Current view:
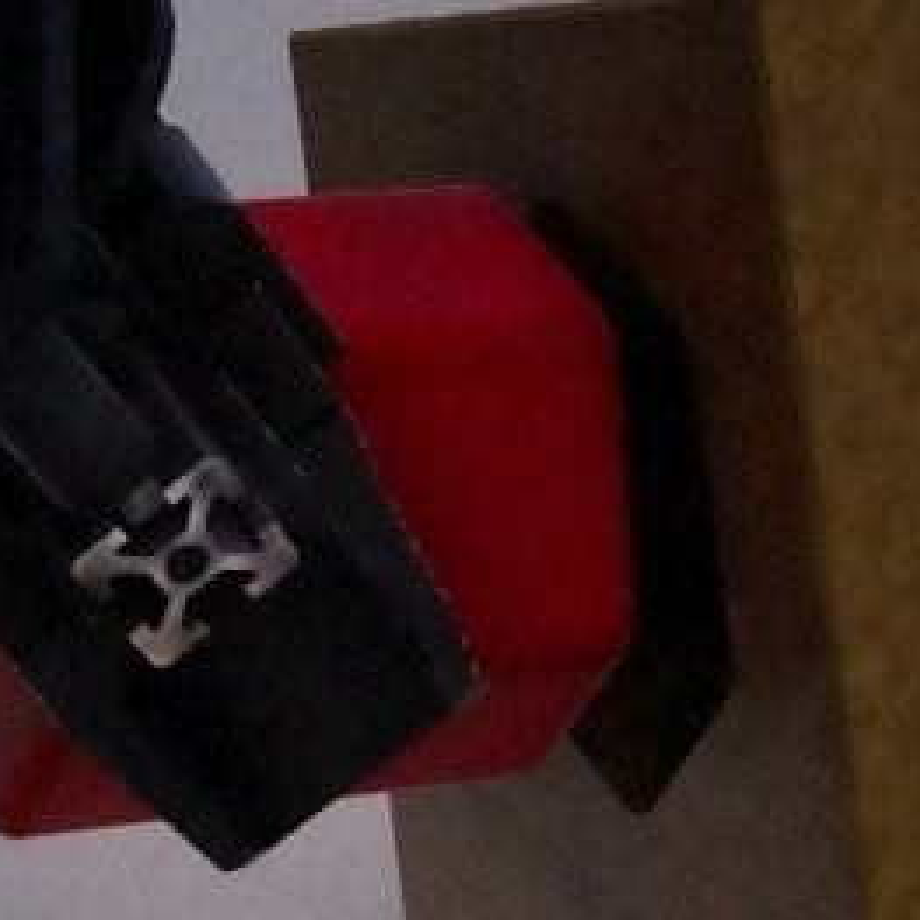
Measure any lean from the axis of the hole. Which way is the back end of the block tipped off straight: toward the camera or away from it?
The back end is tipped toward the camera.
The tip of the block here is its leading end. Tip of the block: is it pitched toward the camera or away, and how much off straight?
Away, 2°
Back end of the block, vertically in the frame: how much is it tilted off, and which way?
4°, up
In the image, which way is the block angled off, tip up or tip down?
Tip down
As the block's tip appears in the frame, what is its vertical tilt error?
Tip tilted down
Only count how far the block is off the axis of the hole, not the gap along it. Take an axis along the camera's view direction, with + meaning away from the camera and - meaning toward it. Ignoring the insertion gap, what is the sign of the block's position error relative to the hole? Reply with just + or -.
-
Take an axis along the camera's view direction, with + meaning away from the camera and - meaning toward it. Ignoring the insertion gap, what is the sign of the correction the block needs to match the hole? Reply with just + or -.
+
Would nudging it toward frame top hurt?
Yes
